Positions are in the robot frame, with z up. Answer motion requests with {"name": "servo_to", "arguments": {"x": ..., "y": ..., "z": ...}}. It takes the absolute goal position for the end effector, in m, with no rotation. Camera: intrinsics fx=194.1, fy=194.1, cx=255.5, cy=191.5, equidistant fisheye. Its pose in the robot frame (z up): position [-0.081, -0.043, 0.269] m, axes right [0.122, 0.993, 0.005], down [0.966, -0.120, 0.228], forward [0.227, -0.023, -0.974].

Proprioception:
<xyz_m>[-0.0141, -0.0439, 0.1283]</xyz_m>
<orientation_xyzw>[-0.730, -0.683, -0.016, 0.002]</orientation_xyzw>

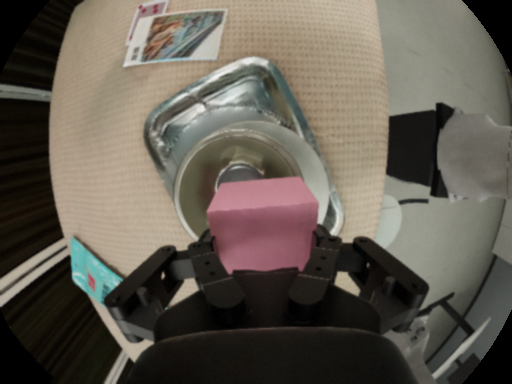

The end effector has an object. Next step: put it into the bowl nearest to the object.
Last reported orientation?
[-0.730, -0.683, -0.016, 0.002]
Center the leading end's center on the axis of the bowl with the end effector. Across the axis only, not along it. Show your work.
Now at [-0.0141, -0.0439, 0.1283]
Move by [-0.0153, -0.0226, 0.0000]
x: -0.0141 - 0.0153 = -0.0294
y: -0.0439 - 0.0226 = -0.0665
z: 0.1283 + 0.0000 = 0.1283
Final answer: {"name": "servo_to", "arguments": {"x": -0.0294, "y": -0.0665, "z": 0.1283}}
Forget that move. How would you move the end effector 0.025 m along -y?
{"name": "servo_to", "arguments": {"x": -0.0141, "y": -0.0689, "z": 0.1283}}
